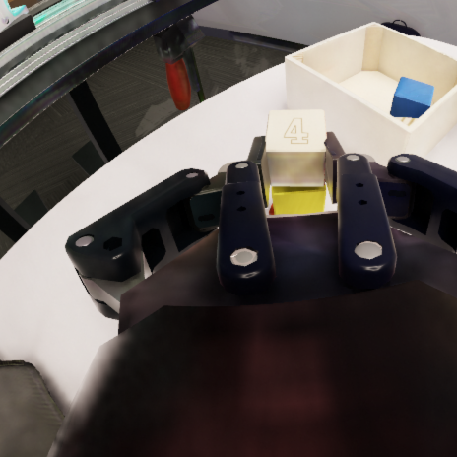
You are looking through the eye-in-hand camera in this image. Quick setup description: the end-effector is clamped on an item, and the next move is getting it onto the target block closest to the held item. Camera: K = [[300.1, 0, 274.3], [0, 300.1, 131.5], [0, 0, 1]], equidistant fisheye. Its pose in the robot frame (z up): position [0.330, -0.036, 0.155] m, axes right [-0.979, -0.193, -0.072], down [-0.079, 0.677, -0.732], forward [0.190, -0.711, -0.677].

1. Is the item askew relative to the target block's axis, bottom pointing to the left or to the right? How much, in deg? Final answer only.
Right, 1°
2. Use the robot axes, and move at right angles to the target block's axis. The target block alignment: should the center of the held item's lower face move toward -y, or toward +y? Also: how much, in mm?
-y, 0.1 mm
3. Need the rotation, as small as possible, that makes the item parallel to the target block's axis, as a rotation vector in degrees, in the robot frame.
[1, -1, 0]
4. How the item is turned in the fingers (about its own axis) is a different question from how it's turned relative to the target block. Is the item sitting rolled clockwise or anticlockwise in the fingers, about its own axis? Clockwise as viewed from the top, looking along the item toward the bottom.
Clockwise
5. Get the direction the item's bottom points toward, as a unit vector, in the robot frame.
[-0.01, -0.02, -1.00]
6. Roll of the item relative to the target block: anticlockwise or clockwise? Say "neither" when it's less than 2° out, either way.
Clockwise
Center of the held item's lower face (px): (297, 165)
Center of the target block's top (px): (297, 170)
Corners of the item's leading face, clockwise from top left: (273, 146), (323, 146), (325, 187), (269, 187)
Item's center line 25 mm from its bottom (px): (296, 133)
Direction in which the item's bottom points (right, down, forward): [0.09, 0.72, 0.69]
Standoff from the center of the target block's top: 4.7 mm
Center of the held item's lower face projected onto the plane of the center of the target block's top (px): (298, 171)
